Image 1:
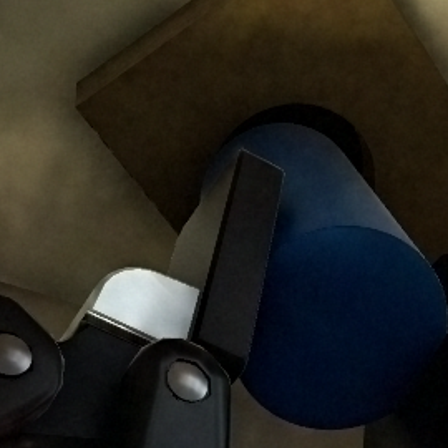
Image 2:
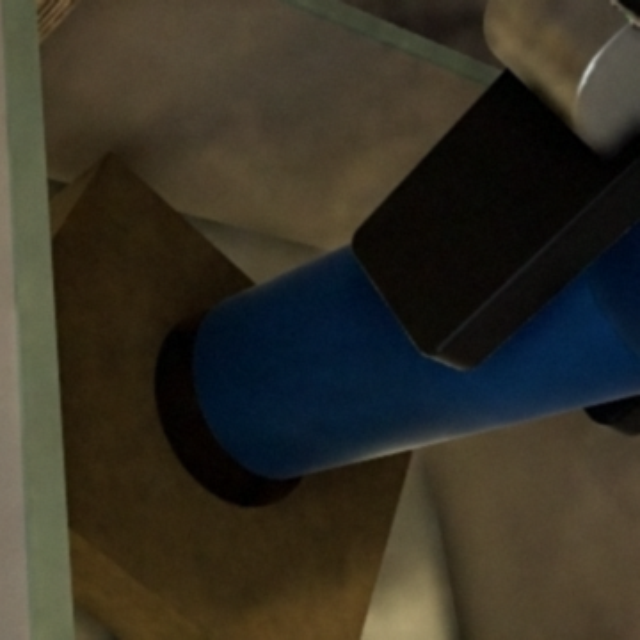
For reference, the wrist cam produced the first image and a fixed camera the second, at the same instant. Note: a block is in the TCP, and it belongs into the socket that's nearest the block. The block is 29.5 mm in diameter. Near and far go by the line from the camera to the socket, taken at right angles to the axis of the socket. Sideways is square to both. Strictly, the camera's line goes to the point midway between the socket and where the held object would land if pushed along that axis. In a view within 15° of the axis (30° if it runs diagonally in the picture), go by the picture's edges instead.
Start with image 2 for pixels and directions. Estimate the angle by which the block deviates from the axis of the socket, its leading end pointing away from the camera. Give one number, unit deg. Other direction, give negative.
-1.7

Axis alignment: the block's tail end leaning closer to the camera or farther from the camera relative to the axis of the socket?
farther

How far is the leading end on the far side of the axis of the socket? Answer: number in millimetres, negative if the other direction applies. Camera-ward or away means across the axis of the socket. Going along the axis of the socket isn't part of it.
3.3

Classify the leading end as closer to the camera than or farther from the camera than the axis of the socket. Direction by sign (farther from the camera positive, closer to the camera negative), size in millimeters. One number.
3.3

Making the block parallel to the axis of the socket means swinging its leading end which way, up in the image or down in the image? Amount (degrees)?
down, 3.4°

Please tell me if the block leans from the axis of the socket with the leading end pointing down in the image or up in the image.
up

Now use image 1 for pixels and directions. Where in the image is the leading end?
(279, 199)

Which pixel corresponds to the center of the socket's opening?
(293, 185)

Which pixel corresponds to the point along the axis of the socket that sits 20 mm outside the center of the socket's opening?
(313, 224)

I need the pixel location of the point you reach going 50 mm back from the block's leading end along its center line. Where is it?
(327, 304)

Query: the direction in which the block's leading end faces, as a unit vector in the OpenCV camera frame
[-0.14, -0.31, 0.94]

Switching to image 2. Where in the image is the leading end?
(263, 385)

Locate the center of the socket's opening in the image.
(236, 405)

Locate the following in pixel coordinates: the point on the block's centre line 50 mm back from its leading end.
(563, 283)

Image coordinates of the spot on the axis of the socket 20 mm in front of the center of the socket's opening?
(329, 366)

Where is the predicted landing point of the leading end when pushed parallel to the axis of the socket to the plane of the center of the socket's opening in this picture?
(247, 392)

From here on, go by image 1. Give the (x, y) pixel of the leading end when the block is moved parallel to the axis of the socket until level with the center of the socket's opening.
(275, 192)
